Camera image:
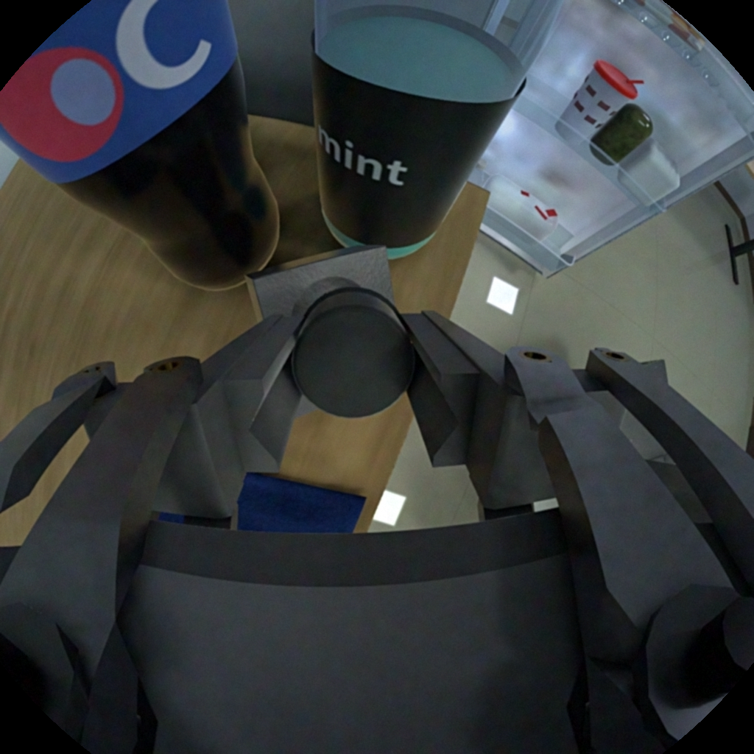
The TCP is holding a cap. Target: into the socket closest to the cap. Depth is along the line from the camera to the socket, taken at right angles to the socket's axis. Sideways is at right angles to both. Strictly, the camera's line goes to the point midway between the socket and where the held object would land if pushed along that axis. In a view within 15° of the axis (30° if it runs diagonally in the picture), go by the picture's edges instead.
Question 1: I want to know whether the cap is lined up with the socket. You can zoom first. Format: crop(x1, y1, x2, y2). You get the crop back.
crop(240, 180, 470, 410)
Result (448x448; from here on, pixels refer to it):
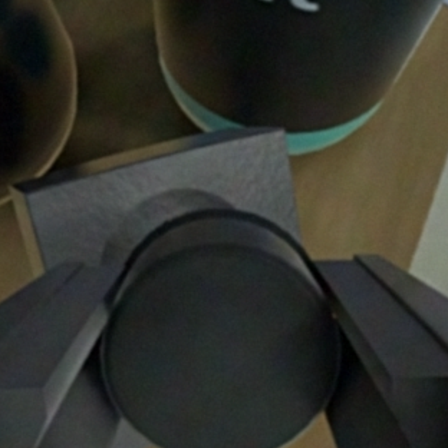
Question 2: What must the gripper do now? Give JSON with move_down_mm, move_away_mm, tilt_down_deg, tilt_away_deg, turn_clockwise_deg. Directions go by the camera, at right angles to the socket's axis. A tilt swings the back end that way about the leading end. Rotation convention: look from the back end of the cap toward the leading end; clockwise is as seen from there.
{"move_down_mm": -2.9, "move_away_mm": 4.4, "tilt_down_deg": -14, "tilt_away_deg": 19, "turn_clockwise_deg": 0}
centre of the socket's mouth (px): (182, 274)
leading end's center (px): (218, 311)
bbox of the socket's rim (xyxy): [98, 188, 259, 355]
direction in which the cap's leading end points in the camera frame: [-0.09, -0.40, 0.91]
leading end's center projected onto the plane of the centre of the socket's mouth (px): (160, 276)
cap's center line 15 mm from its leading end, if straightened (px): (257, 335)
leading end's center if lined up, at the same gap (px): (245, 308)
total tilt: 23°
